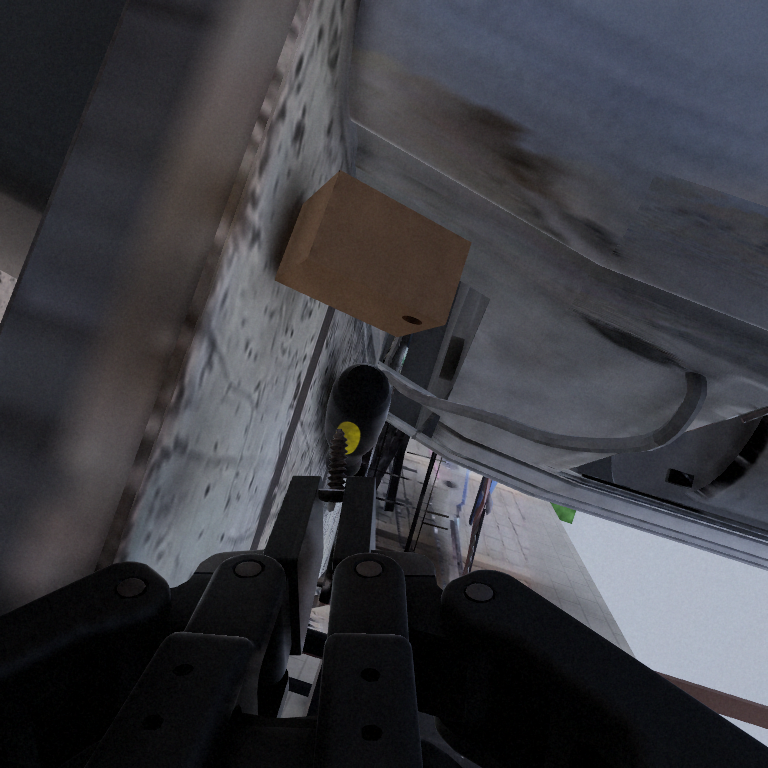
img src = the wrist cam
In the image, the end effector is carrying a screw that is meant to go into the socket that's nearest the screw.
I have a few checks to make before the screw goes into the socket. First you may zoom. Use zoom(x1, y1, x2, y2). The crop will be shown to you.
zoom(190, 230, 560, 600)
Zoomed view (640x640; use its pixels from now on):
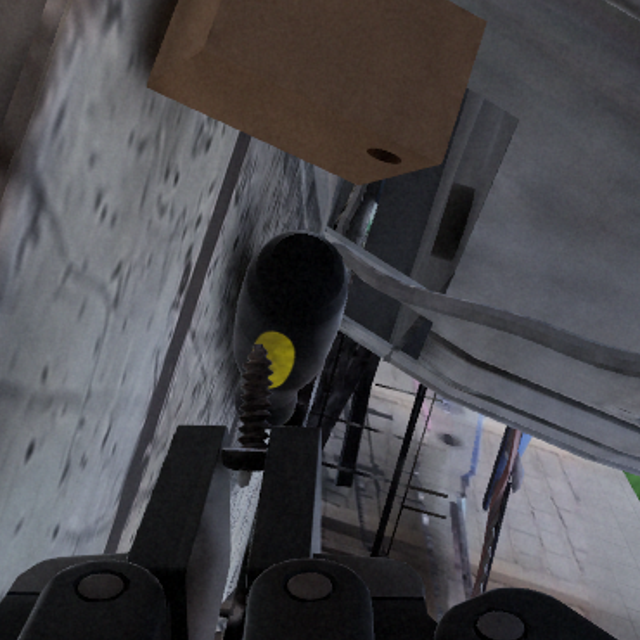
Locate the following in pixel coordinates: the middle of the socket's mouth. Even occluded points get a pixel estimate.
(384, 156)
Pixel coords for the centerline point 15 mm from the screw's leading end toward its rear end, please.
(251, 457)
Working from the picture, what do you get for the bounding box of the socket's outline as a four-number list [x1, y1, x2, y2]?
[366, 148, 401, 163]
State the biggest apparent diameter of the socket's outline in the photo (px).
36 px
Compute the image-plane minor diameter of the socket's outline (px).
11 px
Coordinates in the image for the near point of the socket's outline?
(386, 150)
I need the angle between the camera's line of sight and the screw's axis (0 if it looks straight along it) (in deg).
83.7°
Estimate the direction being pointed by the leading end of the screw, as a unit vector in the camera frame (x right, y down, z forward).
[0.05, -0.98, 0.18]
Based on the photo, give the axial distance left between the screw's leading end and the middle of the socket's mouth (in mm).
31 mm
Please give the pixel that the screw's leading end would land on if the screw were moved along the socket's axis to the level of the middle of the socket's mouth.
(330, 132)
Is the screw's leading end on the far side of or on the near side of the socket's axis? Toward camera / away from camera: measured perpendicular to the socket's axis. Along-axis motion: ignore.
near side
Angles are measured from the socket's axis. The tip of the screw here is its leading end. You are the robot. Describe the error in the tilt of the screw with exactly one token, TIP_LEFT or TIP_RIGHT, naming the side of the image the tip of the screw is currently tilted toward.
TIP_LEFT
